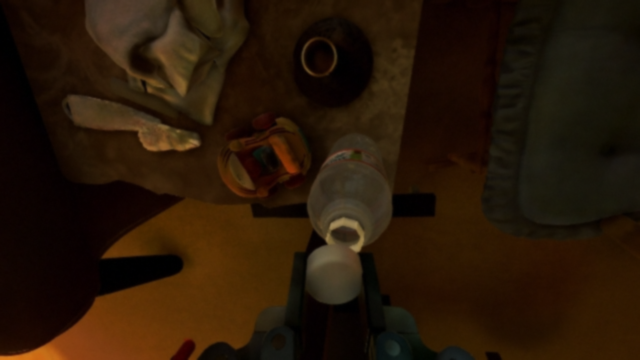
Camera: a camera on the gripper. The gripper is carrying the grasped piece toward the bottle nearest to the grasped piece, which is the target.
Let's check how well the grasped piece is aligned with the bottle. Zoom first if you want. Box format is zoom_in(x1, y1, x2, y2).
zoom_in(280, 200, 400, 320)
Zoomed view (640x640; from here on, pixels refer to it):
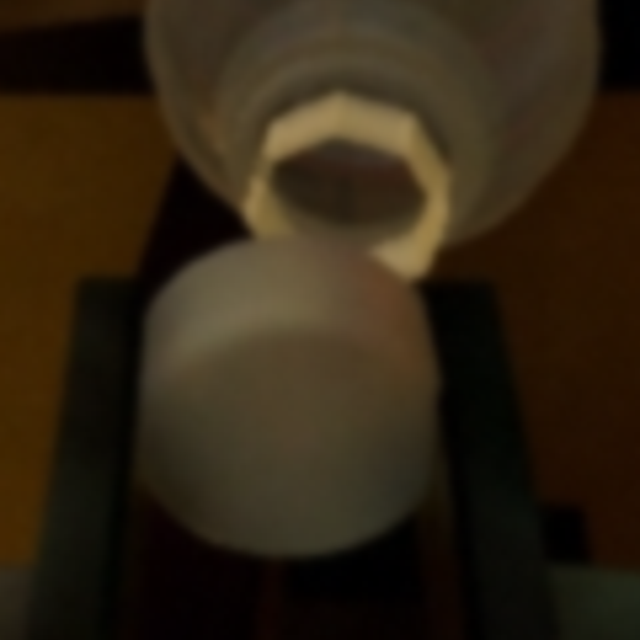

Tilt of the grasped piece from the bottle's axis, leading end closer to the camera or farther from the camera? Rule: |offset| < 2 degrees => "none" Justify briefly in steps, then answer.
Leading end at (287, 359)
10 mm back along its center line: (290, 439)
If it were straight, that would be at (274, 437)
The difference has a component of 0.1 px farther from the camera
At about 9.14 px/mm, that's 0.1 / 9.14 = 0.0 mm
Its back end leans asin(0.0 / 10) = 0° that way
Answer: none

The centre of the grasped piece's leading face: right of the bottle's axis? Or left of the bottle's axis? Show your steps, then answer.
Leading end at (287, 359), bottle at (344, 214)
Gap along the axis ≈ 26.3 mm
Pushed straight on, it lands at (313, 202)
Its miss has a component of 32.9 px left
Scale that way ≈ 9.09 px/mm
Offset = 32.9 / 9.09 = 3.6 mm
Answer: left

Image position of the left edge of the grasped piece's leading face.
(135, 346)

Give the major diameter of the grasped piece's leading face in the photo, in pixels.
303

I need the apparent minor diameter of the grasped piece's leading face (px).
241

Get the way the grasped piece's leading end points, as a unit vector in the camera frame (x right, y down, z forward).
[0.02, -0.37, 0.93]

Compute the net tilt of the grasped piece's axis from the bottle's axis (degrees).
8
